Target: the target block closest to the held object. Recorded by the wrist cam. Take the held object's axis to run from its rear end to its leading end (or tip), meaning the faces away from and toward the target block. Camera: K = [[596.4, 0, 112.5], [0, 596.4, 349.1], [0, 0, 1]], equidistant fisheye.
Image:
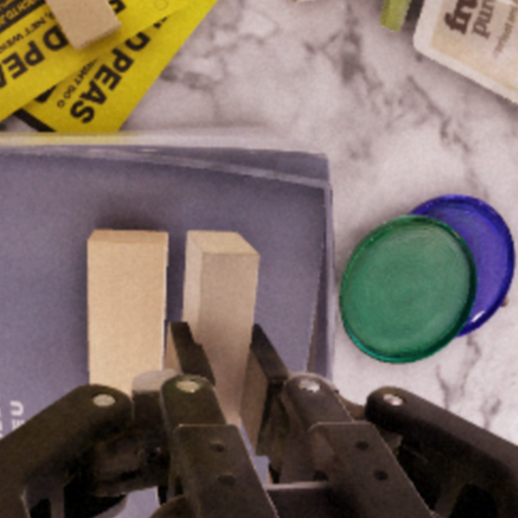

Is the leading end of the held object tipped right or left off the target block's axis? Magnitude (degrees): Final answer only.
Left, 8°
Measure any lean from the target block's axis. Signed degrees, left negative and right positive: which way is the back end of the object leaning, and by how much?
+8°
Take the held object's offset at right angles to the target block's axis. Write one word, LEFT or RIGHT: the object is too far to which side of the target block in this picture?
RIGHT
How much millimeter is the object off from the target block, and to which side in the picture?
25.3 mm to the right
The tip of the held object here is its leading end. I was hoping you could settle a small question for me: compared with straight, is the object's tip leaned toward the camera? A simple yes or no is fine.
No
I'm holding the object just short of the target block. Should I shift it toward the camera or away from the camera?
I should shift it away from the camera.
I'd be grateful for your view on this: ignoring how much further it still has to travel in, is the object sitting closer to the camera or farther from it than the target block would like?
closer
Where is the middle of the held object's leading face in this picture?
(203, 352)
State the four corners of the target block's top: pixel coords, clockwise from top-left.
(85, 239), (167, 242), (159, 442), (89, 438)
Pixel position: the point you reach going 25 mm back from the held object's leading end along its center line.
(219, 390)
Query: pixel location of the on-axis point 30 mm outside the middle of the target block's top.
(115, 394)
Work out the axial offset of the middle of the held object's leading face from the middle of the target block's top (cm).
1.78 cm
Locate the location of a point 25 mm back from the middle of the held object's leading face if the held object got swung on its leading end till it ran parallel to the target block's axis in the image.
(205, 394)
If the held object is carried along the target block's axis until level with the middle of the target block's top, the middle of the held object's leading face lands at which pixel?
(202, 328)
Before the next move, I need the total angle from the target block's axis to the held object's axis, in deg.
9°
